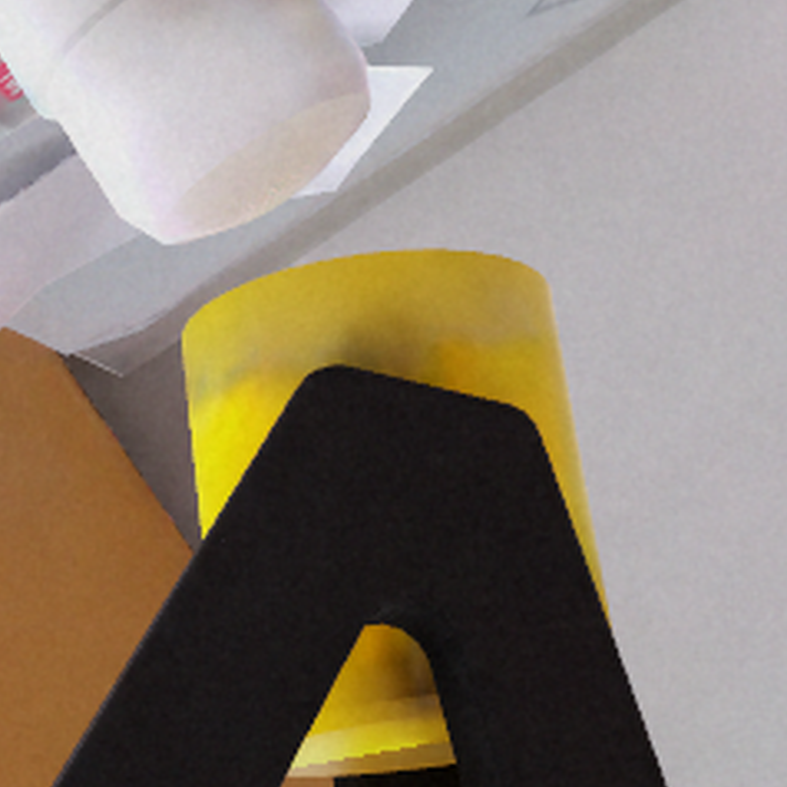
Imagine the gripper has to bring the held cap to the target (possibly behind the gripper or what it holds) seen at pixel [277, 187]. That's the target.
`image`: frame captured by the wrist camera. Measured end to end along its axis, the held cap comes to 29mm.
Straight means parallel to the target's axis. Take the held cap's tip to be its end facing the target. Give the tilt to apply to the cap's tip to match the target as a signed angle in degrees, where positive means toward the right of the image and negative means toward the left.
-24°
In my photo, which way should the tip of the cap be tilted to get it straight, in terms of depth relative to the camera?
Toward the camera
